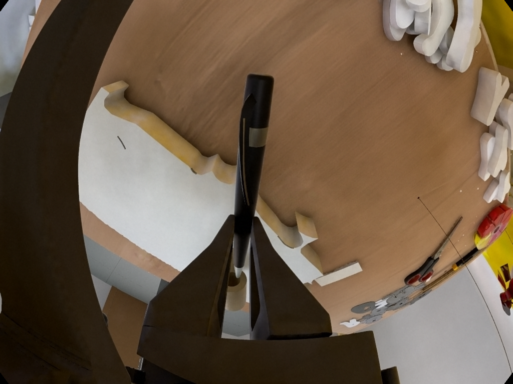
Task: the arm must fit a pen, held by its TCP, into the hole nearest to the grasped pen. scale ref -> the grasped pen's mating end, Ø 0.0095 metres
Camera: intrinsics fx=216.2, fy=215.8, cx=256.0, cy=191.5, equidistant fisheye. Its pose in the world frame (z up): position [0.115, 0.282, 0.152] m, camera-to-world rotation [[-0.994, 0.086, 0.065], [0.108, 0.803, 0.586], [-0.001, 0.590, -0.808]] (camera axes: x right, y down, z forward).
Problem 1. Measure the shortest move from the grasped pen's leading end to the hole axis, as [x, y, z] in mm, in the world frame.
[4.6, -0.8, 2.2]
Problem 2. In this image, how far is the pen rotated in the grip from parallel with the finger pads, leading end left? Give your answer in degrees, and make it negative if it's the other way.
+1
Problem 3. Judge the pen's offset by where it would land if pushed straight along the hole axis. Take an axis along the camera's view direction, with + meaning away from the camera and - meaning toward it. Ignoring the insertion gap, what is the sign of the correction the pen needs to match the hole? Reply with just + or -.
-
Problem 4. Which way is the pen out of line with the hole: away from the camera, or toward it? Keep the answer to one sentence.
It is out of line away from the camera.
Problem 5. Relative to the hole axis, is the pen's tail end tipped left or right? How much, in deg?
right, 3°
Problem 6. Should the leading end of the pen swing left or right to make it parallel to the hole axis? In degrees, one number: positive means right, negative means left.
+3
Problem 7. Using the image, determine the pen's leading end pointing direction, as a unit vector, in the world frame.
[0.22, 0.97, -0.02]
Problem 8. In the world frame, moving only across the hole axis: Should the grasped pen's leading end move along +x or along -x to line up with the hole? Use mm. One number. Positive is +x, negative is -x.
+4.6
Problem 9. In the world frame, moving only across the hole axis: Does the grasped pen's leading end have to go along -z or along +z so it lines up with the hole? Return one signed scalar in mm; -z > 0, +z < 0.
-2.2
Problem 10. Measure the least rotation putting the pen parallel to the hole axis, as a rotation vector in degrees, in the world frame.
[1, 0, 4]
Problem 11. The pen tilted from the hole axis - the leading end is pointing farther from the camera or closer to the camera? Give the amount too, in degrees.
farther, 1°
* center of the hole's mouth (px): [231, 279]
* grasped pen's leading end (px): [237, 277]
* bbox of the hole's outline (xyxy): [223, 272, 240, 286]
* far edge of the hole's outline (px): [231, 272]
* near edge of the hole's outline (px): [232, 286]
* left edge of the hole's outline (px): [223, 279]
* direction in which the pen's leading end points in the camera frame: [-0.11, 0.79, 0.60]
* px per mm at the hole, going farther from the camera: 1.0
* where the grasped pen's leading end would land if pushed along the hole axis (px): [237, 277]
